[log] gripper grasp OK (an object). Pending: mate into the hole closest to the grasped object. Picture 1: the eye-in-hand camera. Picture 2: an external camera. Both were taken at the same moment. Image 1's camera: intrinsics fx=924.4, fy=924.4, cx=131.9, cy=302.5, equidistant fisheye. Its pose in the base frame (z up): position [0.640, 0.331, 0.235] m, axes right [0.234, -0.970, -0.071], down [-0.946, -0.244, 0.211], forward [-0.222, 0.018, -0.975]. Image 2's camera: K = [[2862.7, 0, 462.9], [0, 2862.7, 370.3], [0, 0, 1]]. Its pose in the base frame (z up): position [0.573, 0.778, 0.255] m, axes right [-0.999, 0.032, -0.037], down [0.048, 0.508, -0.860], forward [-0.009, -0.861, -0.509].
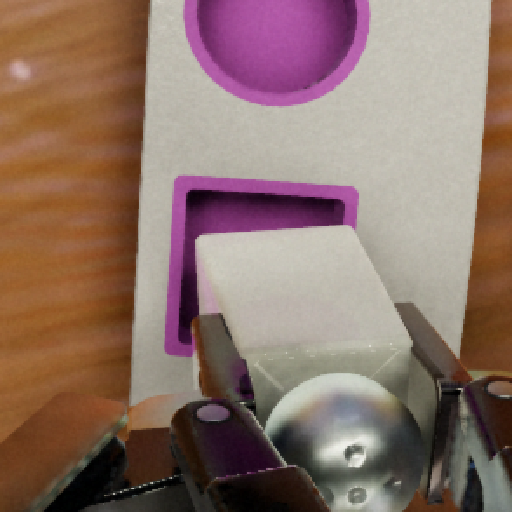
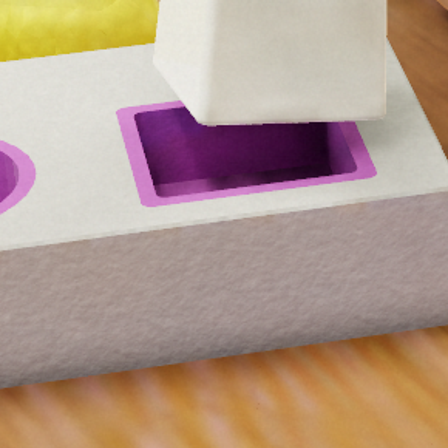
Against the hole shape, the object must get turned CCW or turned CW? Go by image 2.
CW
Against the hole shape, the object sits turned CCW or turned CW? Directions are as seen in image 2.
CCW
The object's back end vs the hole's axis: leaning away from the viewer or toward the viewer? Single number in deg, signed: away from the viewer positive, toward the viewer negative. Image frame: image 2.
+6
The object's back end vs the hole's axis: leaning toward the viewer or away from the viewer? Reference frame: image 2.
Away
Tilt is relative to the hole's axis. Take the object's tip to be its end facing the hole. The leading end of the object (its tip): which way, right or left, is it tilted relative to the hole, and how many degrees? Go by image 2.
Left, 8°
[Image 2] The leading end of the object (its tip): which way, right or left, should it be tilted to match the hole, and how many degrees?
Right, 8°
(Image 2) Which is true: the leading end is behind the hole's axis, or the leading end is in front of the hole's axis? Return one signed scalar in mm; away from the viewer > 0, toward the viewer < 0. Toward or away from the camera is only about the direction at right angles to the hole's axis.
+4.0
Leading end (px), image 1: x=276, y=303
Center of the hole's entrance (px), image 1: x=260, y=272
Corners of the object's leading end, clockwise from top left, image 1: x=194, y=234, x=352, y=223, x=351, y=368, x=201, y=380
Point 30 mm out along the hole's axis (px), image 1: x=270, y=299
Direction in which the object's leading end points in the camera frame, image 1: [-0.01, -0.36, 0.93]
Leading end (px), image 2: x=267, y=92
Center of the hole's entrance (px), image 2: x=243, y=141
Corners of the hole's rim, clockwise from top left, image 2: x=132, y=113, x=323, y=88, x=359, y=171, x=157, y=198
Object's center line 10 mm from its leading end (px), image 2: x=270, y=39
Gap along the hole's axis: 7.6 mm
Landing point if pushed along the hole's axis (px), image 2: x=270, y=130
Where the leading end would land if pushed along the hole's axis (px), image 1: x=273, y=296
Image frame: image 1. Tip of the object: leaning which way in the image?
Left
